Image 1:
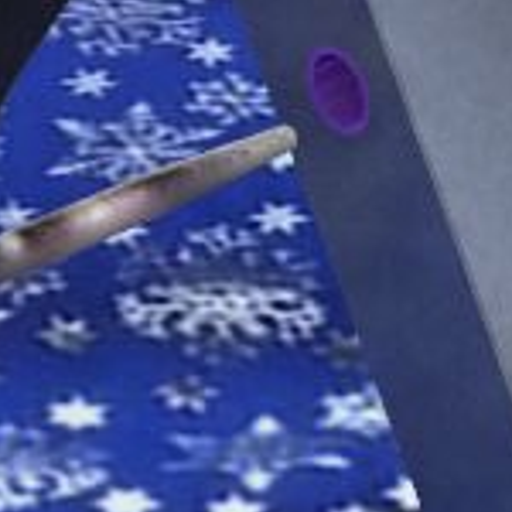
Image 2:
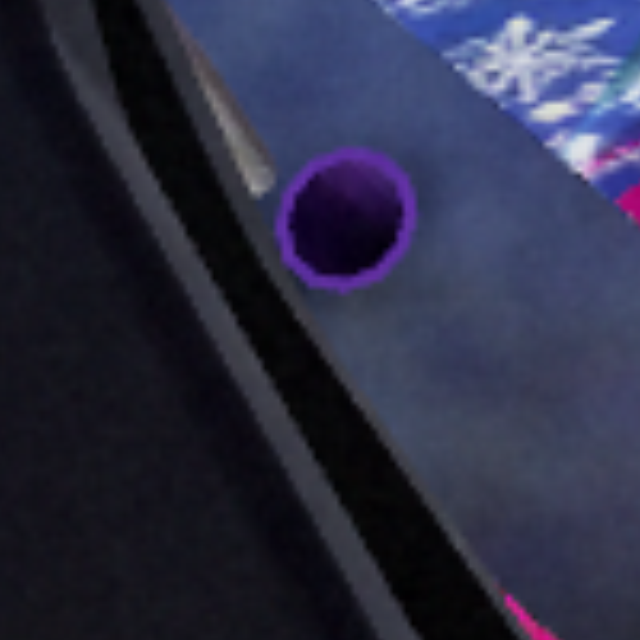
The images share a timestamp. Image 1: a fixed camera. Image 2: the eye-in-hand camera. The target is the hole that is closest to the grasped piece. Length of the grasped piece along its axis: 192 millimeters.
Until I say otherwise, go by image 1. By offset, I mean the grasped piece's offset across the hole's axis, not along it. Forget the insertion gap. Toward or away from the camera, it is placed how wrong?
Too much toward the camera
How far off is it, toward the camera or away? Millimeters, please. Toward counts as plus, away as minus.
+1.6 mm
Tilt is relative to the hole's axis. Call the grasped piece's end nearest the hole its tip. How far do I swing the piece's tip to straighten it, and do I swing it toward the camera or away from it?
4°, away from the camera
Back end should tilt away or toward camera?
toward
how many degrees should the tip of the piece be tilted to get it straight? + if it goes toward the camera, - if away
-4°
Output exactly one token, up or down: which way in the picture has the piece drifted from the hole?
down
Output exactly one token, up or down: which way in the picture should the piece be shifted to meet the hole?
up
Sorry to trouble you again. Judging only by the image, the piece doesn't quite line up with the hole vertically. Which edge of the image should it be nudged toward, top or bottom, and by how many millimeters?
Top, 2.3 mm
